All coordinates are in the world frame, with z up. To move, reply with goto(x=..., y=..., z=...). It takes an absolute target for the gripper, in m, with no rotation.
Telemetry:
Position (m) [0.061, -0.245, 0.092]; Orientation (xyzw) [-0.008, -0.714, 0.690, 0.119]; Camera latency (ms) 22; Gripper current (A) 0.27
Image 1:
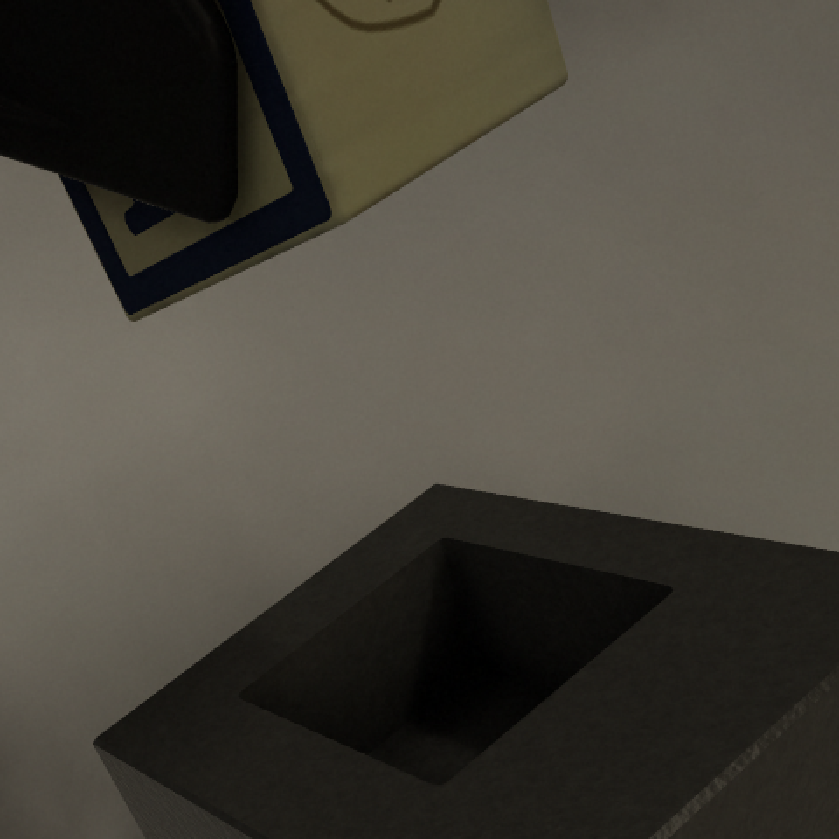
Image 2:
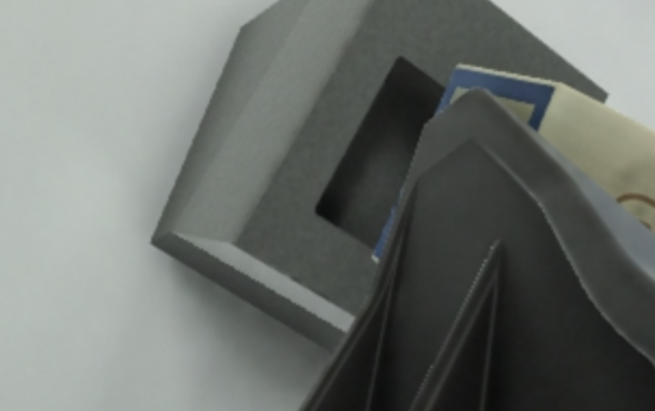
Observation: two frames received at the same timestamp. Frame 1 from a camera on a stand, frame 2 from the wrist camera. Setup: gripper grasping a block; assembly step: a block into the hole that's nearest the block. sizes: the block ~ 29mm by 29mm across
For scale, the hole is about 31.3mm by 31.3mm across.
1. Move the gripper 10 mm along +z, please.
goto(x=0.061, y=-0.245, z=0.102)
